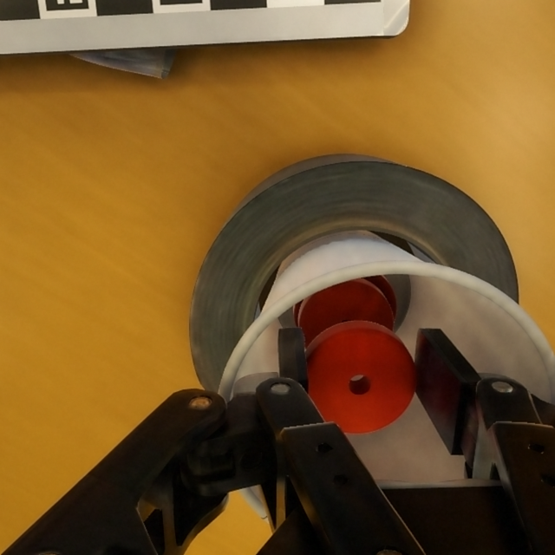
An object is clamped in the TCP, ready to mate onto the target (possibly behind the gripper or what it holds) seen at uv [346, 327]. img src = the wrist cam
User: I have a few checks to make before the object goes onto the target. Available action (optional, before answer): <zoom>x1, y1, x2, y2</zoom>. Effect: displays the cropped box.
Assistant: <zoom>230, 220, 470, 460</zoom>
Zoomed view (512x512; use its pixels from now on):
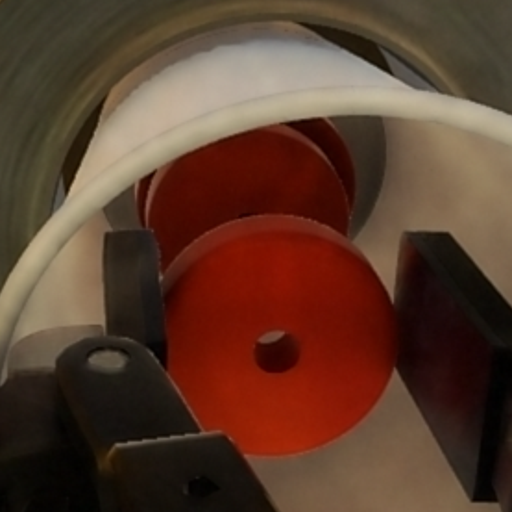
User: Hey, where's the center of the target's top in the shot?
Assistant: (249, 230)
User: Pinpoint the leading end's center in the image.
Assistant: (266, 322)
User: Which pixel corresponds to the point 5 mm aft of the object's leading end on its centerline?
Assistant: (271, 337)
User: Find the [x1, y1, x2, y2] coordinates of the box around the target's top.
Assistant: [149, 135, 349, 319]
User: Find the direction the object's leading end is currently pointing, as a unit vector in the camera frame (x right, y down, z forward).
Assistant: [-0.02, -0.28, 0.96]
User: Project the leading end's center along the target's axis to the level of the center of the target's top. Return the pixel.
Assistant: (241, 243)
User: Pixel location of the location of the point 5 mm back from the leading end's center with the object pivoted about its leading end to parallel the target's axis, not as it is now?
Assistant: (271, 337)
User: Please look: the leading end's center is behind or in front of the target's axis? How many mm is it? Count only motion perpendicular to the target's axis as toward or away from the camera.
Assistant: Behind, 2.1 mm
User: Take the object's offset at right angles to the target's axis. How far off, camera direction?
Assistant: 2.1 mm too far from the camera.
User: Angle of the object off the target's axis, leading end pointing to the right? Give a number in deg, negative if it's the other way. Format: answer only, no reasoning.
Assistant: -1
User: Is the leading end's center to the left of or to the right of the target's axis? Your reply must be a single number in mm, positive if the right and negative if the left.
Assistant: -2.1
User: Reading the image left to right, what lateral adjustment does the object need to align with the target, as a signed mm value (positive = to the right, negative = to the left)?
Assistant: +2.1 mm
